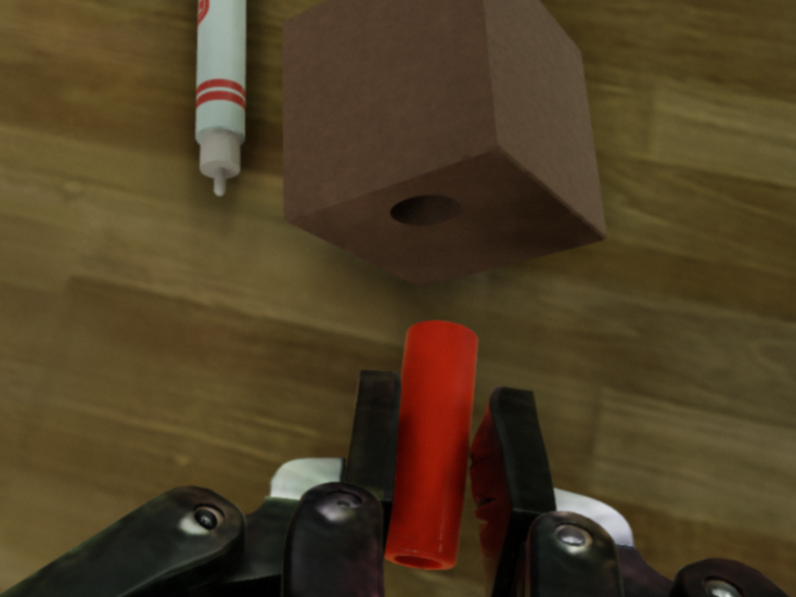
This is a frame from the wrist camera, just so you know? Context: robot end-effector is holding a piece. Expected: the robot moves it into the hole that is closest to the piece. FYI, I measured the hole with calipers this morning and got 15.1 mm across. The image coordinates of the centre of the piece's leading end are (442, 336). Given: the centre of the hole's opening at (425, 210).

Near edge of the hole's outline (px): (424, 195)
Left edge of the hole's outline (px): (390, 213)
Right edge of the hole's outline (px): (461, 208)
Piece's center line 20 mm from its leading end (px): (432, 429)
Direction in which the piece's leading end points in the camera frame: [0.16, -0.88, 0.45]
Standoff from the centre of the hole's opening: 28 mm
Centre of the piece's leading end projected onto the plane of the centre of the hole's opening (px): (433, 210)
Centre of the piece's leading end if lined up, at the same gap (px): (434, 336)

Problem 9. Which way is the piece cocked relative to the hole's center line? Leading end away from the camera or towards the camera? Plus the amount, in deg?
9.9° away

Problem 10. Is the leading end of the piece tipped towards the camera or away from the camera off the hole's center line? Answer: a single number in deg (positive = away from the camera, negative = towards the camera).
9.9

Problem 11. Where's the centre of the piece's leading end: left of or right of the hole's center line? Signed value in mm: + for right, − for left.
2

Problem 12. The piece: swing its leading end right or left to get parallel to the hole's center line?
Left

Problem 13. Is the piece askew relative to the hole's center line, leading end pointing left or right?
Right
